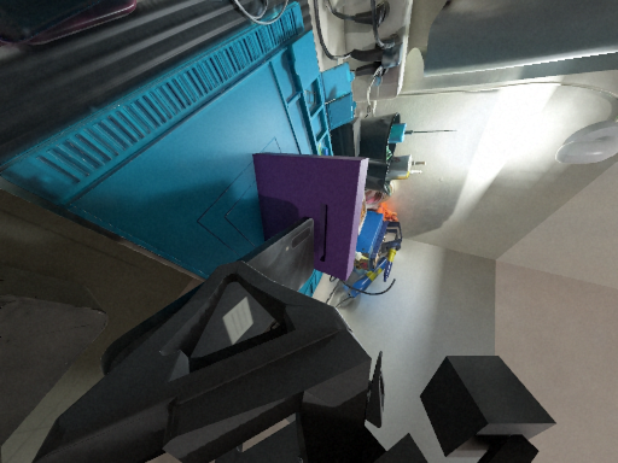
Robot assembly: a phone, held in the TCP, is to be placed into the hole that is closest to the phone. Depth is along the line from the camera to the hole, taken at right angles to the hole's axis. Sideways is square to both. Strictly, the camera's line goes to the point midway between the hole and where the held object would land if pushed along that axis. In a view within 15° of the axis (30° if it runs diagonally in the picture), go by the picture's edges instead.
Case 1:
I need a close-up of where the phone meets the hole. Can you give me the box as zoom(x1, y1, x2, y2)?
zoom(110, 140, 370, 400)
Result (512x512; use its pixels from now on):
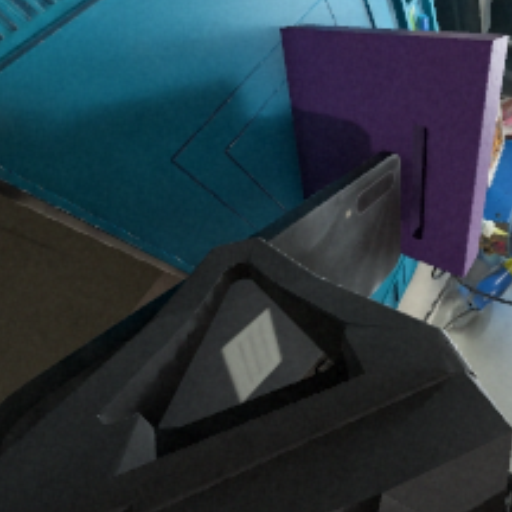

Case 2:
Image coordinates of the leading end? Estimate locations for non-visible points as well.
(396, 207)

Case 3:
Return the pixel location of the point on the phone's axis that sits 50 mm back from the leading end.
(341, 258)

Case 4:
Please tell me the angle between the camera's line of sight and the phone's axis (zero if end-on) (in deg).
43.4 degrees

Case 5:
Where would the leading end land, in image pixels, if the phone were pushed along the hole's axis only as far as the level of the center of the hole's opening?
(410, 194)

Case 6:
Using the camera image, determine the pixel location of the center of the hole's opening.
(418, 187)

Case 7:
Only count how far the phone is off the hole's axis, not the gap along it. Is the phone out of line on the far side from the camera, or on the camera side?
On the far side from the camera, 8 mm.

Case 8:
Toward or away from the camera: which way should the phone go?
Toward the camera

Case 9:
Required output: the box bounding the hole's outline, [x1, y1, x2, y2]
[410, 123, 428, 241]
